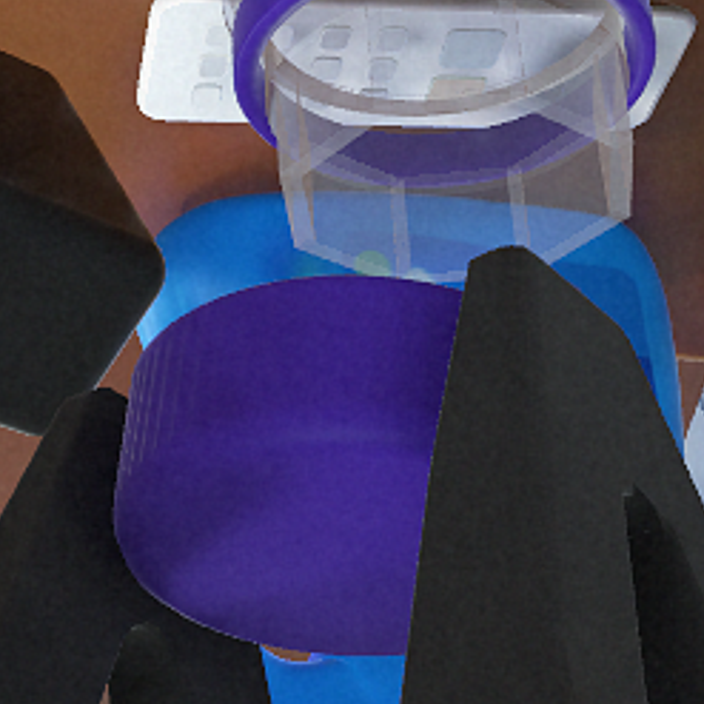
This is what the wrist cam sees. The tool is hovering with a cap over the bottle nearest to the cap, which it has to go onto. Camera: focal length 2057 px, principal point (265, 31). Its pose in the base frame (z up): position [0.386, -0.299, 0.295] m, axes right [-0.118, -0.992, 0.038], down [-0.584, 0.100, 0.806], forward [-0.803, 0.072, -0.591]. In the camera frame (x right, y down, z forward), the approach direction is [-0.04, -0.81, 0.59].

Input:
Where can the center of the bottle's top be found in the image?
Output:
(458, 196)

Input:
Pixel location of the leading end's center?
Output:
(356, 401)

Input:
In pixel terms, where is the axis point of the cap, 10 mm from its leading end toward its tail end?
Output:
(354, 542)

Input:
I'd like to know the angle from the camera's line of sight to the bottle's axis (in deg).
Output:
58.8

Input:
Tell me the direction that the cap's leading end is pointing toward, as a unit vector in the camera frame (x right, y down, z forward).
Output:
[0.04, -0.75, 0.66]

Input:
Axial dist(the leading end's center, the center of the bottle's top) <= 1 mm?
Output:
no

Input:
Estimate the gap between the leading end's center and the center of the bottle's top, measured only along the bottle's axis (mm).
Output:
11.4

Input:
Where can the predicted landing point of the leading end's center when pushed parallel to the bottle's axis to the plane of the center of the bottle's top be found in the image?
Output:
(345, 249)

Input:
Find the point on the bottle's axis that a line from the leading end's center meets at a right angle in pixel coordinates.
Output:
(476, 352)

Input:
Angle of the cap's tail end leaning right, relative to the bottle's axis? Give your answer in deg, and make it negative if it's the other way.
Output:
-4.3

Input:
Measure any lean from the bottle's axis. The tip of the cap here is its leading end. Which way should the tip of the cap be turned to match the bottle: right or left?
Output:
Left

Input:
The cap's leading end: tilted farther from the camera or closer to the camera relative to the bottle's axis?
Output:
farther

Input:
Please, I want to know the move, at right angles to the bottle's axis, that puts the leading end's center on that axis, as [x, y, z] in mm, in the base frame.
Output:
[5.4, -8.0, 0.0]

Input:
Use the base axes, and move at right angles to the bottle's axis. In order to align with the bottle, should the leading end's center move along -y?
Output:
yes

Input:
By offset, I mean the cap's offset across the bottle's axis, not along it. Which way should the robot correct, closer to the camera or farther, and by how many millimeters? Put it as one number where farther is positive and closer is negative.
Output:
-5.6 mm

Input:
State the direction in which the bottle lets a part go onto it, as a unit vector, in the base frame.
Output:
[0.00, 0.00, -1.00]

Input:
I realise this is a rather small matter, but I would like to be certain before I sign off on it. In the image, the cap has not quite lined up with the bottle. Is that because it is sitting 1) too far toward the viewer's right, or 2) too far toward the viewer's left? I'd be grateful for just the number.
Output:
2

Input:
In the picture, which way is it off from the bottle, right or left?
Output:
left
